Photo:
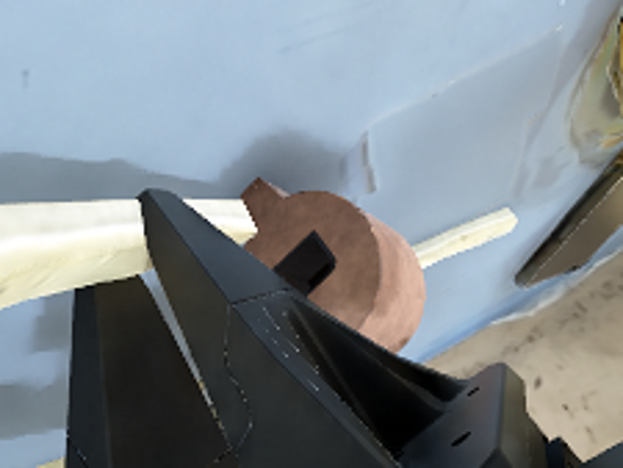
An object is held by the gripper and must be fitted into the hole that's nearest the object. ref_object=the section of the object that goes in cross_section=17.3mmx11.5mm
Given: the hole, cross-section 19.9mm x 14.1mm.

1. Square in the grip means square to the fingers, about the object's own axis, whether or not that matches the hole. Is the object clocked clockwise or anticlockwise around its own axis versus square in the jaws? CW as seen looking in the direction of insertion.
Clockwise

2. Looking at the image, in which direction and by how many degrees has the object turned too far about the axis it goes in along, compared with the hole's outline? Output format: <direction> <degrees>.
clockwise 12

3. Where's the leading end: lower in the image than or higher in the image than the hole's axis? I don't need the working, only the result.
Higher

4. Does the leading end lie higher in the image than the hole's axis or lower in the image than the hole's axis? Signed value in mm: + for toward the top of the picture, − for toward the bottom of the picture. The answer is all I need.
3.5

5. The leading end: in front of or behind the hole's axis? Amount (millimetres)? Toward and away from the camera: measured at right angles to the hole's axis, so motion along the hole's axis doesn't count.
Behind, 6.5 mm

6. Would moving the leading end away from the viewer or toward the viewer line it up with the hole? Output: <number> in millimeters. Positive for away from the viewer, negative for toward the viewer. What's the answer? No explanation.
-6.5

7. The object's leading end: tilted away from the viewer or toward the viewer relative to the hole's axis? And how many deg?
Away, 17 deg

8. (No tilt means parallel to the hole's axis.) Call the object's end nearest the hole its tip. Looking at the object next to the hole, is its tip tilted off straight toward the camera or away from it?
Its tip is tilted off away from the camera.

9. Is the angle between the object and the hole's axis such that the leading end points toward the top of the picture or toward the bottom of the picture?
Up

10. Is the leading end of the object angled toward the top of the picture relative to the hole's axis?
Yes

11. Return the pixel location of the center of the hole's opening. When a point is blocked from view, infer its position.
(303, 268)

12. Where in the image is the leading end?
(232, 228)

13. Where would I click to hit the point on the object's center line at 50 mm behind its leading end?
(137, 242)

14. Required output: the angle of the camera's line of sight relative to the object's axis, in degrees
25 deg

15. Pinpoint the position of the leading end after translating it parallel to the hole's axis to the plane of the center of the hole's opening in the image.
(291, 253)

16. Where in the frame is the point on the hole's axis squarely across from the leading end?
(243, 245)

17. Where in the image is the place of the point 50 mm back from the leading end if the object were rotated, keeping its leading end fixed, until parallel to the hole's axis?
(109, 178)

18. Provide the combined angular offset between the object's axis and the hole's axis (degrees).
21 deg
